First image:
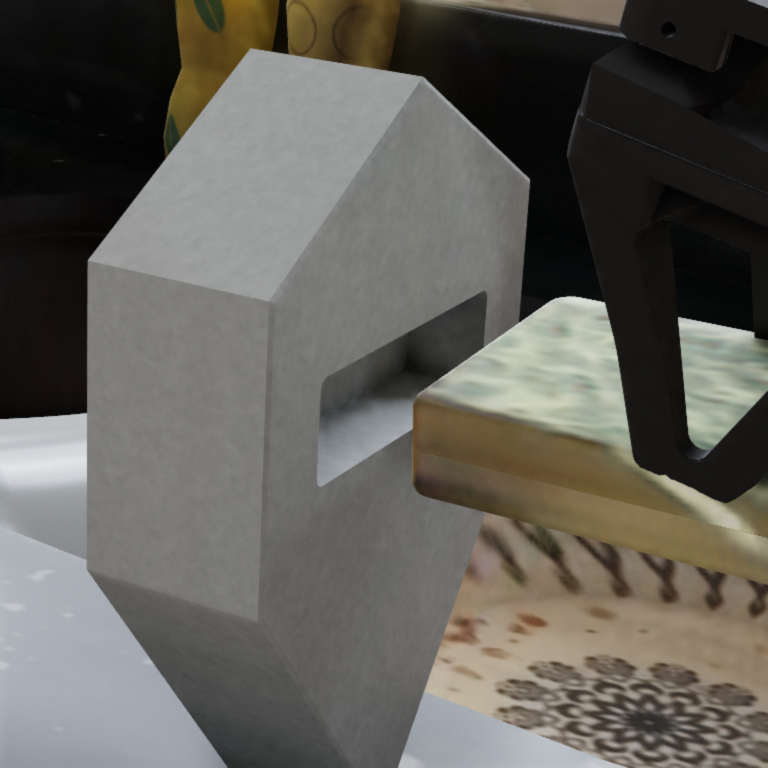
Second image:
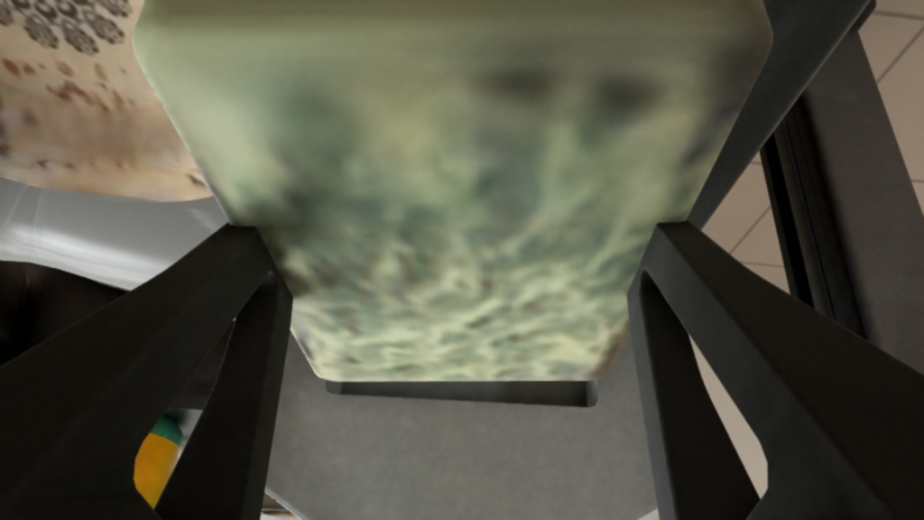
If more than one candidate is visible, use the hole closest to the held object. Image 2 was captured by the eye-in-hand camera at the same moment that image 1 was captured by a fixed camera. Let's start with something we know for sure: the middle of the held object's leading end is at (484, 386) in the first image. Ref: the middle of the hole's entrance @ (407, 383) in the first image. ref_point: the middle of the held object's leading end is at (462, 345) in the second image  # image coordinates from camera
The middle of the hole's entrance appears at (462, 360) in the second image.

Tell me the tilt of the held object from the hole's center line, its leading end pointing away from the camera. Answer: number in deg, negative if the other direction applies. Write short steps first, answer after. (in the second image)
If it were straight, the held object would be seen about 24° from end-on
It's seen about 23° from end-on
Its tail end leans 24 - 23 = 1° toward the camera, so its leading end points away from the camera
Answer: 1
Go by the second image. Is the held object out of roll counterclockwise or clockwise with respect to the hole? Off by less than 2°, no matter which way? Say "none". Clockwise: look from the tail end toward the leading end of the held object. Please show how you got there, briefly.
Across its leading end, its midline runs from (329, 346) to (595, 345)
Matched to the hole, that would run from (331, 338) to (595, 352)
So it's rolled about 3° counterclockwise
Answer: counterclockwise
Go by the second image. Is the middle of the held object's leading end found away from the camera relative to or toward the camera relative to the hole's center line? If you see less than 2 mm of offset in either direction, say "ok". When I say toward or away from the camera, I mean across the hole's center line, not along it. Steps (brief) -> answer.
The second image: leading end at (462, 345), hole at (462, 360)
The first image: leading end at (484, 386), hole at (407, 383)
Let g be the gap along the axis, d the offset away from the second image's camera, and s the offset to the right in the second image
s ≈ 0.3 mm
In the second image it looks 3.7 mm out along the axis: 0.38 g + 0.93 d = 3.7
In the first image it looks 16.0 mm out along the axis: 0.9 g + 0.21 d - 0.37 s = 16.0
Solving: g = 18.8 mm, d = -3.7 mm
Answer: toward
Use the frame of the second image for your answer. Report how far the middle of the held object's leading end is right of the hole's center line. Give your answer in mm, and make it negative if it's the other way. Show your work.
Leading end at (462, 345), hole at (462, 360)
Gap along the axis ≈ 18.6 mm
Pushed straight in, it lands at (463, 372)
Its miss has a component of 0.9 px right
Scale that way ≈ 3.56 px/mm
Offset = 0.9 / 3.56 = 0.3 mm
Answer: 0.3
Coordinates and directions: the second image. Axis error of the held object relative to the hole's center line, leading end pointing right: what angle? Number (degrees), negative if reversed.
-1
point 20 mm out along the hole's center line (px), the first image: (490, 402)
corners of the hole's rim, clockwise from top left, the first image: (321, 380), (487, 288), (480, 385), (316, 490)
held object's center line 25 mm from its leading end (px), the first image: (593, 411)
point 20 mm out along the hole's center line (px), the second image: (460, 330)
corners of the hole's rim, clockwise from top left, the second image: (337, 316), (594, 328), (598, 407), (323, 393)
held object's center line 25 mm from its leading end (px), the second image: (460, 301)
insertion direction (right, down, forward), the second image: [0.02, 0.51, 0.86]
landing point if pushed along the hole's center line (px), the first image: (406, 368)
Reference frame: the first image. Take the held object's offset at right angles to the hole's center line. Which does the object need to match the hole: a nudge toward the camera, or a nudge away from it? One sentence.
It needs a nudge away from the camera.
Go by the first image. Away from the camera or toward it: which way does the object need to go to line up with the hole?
away
